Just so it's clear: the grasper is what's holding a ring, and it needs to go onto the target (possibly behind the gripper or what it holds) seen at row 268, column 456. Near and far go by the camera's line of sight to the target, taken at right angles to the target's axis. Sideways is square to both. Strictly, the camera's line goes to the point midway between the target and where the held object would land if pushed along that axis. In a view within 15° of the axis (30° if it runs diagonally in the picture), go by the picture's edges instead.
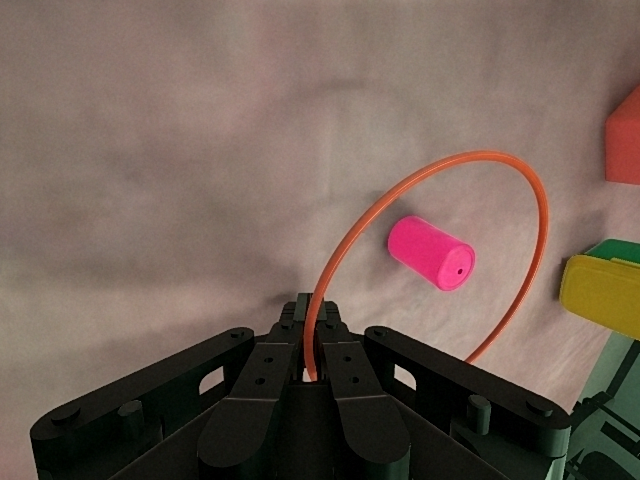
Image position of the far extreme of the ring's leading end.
(495, 330)

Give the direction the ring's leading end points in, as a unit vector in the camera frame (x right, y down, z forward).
[-0.39, -0.40, 0.83]

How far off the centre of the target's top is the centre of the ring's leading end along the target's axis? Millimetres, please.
6 mm

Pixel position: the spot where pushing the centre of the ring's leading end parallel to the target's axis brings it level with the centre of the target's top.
(429, 294)

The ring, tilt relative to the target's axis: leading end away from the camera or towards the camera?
towards

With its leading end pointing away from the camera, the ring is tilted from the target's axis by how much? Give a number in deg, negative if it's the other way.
-2

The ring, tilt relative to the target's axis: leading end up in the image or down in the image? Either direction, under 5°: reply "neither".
neither

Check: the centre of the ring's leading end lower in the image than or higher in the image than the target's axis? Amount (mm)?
lower, 19 mm

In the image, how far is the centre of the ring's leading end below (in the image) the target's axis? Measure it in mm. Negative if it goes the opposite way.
+19

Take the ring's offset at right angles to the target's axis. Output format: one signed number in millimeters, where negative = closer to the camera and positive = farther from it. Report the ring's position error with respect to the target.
-8

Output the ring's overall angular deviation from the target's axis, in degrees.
3°
